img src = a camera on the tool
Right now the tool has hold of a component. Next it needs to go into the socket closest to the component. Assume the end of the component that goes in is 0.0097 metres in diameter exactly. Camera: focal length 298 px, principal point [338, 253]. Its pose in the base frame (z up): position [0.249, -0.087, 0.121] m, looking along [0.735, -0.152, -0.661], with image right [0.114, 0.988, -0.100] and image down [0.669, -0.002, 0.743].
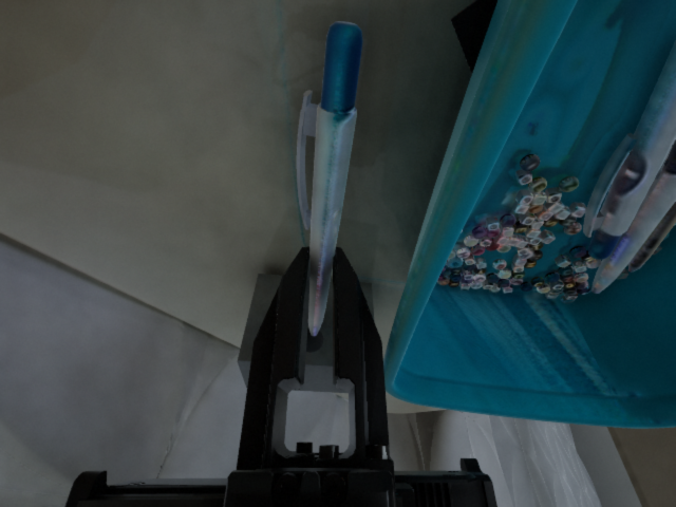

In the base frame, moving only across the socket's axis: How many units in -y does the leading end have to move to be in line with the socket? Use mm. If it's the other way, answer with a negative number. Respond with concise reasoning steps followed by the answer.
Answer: Move right ≈ -1.5 mm, along [0.23, 0.97, -0.04]
Move away from the camera ≈ -2.7 mm, along [-0.01, -0.04, -1.00]
y: -1.5 × 0.97 + -2.7 × -0.04 = -1.3 mm
Answer: 1.3
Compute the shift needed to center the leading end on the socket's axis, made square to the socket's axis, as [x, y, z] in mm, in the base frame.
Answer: [-0.3, -1.3, 2.8]
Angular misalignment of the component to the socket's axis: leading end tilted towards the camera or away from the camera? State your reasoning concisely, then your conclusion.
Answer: Leading end at [313, 333]
50 mm back along its center line: [319, 278]
If it were straight, that would be at [320, 283]
The difference has a component of 5.3 px away from the camera
At about 1.82 px/mm, that's 5.3 / 1.82 = 2.9 mm
Its back end leans asin(2.9 / 50) = 3° that way, so its leading end points towards the camera
Answer: Towards
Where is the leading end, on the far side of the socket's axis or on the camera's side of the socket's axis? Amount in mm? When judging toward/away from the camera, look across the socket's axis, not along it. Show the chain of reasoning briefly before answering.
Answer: Leading end at [313, 333], socket at [310, 339]
Gap along the axis ≈ 2.2 mm
Pushed straight in, it lands at [313, 335]
Its miss has a component of 4.4 px away from the camera
Scale that way ≈ 1.64 px/mm
Offset = 4.4 / 1.64 = 2.7 mm
Answer: Far side, 2.7 mm
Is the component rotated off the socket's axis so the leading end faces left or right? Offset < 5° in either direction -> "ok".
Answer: ok
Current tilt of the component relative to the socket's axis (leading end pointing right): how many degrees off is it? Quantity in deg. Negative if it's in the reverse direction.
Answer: 1
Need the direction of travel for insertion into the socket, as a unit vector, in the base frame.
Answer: [0.97, -0.23, 0.00]
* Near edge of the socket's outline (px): [308, 352]
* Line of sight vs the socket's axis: 25°
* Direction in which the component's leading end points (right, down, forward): [-0.11, 0.70, 0.71]
